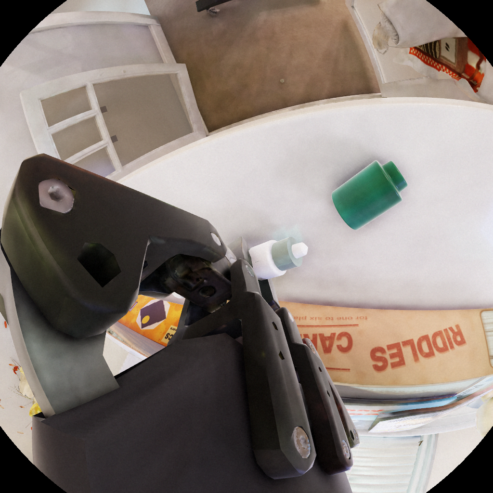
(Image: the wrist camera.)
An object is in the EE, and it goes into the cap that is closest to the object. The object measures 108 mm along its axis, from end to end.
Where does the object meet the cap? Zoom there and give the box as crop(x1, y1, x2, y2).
crop(190, 110, 370, 290)
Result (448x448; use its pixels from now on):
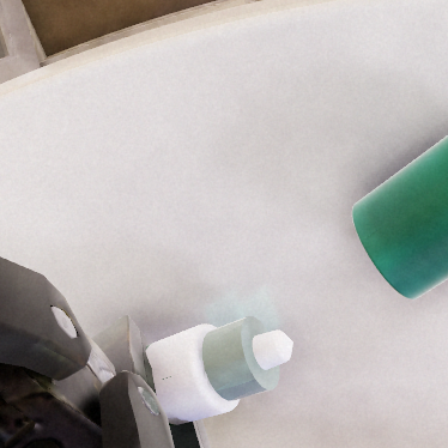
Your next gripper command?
Tilt the object's rear end 12° down in the image and 9° farther from the camera, pivoting on its leading end. Move the object 0.46 cm up in the image and 0.34 cm farther from the camera. Then guide it straight in.
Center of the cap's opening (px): (385, 251)
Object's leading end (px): (293, 342)
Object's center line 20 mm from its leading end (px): (203, 371)
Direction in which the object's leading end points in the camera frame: [0.74, -0.29, -0.60]
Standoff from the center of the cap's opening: 2.29 cm
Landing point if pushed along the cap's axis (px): (395, 278)
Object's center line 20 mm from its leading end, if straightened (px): (220, 384)
